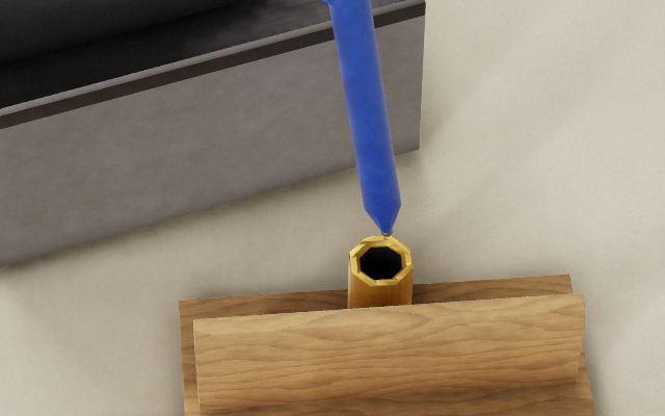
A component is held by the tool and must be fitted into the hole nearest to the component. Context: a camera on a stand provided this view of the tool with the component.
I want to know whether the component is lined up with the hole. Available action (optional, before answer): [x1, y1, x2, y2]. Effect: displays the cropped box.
[290, 140, 460, 310]
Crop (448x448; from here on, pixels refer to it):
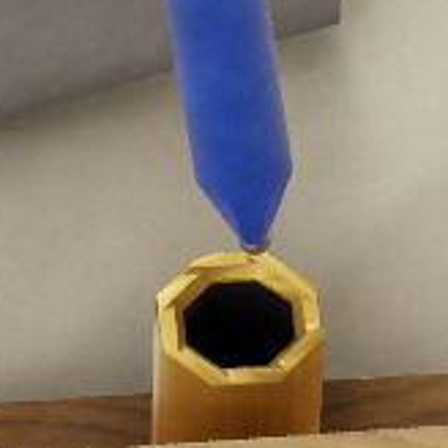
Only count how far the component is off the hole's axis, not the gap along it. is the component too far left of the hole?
no
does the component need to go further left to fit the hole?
yes
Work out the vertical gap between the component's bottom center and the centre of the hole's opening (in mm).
3.0
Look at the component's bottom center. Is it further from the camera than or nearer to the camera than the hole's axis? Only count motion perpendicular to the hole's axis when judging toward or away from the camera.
Further
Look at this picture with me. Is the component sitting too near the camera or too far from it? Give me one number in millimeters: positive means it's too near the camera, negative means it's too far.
-6.7 mm
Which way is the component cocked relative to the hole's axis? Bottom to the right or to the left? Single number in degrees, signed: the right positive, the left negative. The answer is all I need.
7
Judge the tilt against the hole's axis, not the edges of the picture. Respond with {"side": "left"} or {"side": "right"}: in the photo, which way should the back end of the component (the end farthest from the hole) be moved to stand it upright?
{"side": "right"}
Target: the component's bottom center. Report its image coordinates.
[256, 248]
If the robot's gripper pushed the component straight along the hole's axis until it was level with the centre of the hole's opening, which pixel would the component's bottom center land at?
[256, 265]
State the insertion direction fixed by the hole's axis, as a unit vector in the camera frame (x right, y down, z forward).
[0.00, 0.61, 0.79]
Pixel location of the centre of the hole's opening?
[239, 317]
